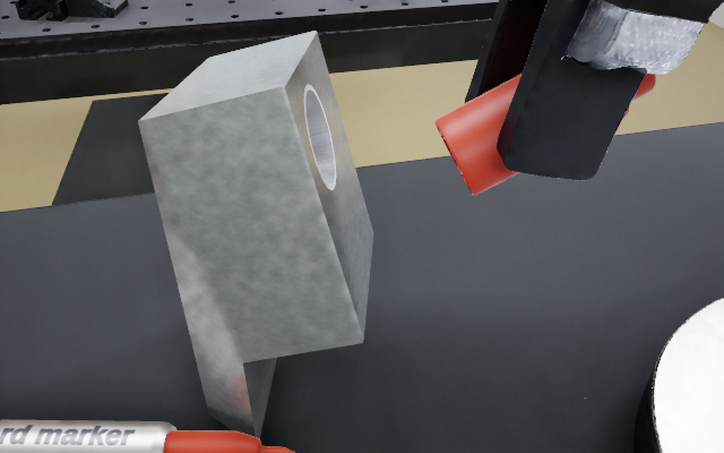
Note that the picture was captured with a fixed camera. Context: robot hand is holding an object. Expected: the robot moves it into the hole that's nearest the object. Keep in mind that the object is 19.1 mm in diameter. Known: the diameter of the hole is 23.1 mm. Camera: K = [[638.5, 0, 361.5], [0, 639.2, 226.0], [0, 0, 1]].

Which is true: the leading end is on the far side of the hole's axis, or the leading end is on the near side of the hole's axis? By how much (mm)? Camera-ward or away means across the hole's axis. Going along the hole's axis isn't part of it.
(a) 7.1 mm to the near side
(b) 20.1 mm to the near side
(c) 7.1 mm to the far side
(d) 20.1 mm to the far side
a

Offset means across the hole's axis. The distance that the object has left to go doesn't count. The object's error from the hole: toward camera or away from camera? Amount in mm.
Toward camera, 7.1 mm.

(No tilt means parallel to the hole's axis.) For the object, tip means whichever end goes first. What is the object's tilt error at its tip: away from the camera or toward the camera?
The tip is off by 2.9° toward the camera.

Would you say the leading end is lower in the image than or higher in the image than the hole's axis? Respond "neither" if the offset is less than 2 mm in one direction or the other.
lower

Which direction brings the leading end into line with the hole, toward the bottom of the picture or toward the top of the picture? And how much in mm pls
up, 11.2 mm

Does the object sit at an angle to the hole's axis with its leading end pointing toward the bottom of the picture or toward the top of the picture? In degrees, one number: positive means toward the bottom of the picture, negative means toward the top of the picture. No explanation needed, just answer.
16.0

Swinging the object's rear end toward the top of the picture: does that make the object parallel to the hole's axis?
no

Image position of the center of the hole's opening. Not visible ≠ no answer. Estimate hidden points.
[321, 137]

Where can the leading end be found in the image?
[453, 158]

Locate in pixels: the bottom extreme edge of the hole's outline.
[331, 185]

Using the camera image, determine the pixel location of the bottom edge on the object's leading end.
[473, 196]

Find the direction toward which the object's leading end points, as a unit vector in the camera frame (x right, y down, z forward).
[-0.88, 0.46, 0.15]

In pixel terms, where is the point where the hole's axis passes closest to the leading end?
[444, 110]

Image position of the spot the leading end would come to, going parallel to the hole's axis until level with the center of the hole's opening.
[325, 185]

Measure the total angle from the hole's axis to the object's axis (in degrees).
16.2 degrees
